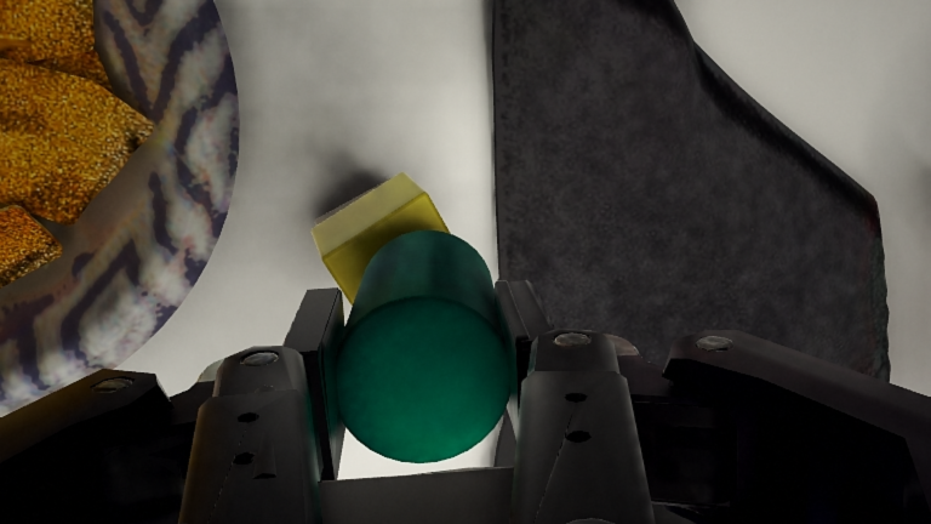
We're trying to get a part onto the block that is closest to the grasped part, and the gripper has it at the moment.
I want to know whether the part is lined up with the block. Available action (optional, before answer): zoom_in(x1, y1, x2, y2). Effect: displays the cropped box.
zoom_in(230, 84, 670, 524)
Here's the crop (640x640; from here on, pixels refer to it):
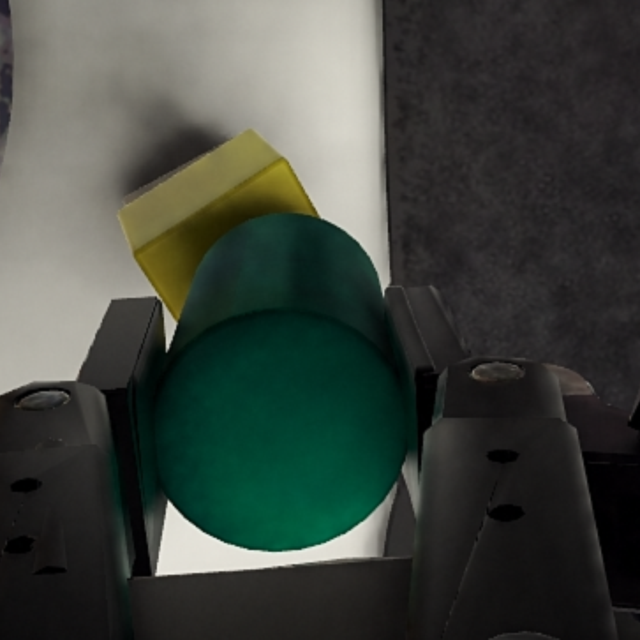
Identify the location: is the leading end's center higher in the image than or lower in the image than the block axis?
lower
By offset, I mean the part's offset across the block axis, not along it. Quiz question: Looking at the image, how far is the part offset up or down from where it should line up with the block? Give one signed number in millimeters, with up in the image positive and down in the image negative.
-1.7 mm
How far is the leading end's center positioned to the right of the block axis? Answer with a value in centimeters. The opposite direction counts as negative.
+0.26
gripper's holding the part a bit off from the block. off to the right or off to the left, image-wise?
to the right
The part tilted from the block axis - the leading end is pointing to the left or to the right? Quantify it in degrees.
right, 14°
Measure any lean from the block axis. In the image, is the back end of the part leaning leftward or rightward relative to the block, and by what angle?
Leftward, 14°
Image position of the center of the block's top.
(253, 276)
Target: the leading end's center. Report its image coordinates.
(285, 305)
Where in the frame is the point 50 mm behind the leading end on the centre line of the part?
(285, 426)
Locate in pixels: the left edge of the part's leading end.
(188, 306)
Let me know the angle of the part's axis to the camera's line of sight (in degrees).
17°
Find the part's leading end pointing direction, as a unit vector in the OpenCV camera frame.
[-0.04, -0.25, 0.97]
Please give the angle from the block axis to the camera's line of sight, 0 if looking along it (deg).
20°
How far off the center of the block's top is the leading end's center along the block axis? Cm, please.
1.17 cm
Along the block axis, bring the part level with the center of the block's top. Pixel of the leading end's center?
(268, 284)
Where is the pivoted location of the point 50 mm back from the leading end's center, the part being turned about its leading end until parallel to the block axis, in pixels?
(388, 424)
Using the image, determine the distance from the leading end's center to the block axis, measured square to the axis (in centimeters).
0.31 cm
